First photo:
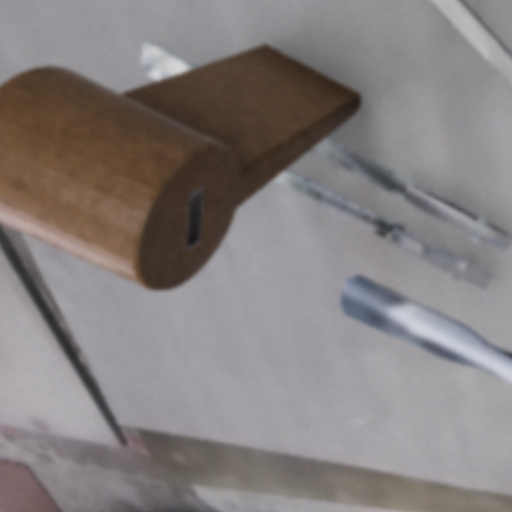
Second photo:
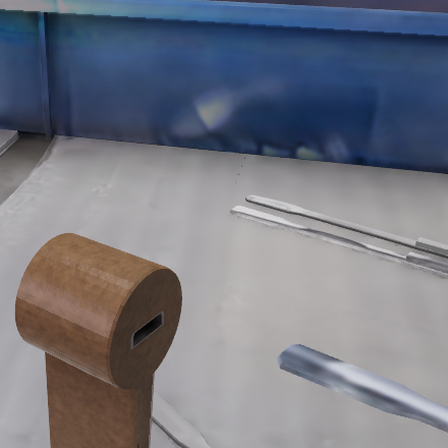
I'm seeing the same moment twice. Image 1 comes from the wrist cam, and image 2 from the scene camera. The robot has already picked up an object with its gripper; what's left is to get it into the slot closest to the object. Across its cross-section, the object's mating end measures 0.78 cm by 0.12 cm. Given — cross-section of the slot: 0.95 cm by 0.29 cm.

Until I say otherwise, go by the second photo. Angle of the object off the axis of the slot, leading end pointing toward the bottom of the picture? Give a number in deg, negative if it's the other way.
-0.2

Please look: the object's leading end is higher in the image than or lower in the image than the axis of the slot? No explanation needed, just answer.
Higher

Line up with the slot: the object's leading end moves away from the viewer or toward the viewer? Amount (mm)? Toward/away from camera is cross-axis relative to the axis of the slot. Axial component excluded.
0.2 mm toward
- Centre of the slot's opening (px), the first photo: (194, 220)
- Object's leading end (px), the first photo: (342, 291)
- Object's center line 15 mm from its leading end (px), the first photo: (434, 333)
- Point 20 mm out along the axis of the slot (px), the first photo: (317, 278)
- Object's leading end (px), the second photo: (283, 352)
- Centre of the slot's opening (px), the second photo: (147, 329)
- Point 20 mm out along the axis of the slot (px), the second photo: (242, 369)
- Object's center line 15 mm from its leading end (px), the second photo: (370, 387)
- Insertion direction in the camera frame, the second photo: [-0.76, -0.26, 0.59]
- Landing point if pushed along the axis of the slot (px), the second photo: (158, 303)
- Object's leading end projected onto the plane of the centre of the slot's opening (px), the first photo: (177, 213)

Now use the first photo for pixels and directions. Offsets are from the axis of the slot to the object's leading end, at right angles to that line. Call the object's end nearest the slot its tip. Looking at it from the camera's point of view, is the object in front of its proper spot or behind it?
front

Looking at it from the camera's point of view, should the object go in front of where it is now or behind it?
behind

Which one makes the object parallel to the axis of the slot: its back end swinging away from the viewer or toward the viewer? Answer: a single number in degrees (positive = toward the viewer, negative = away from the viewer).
0.2
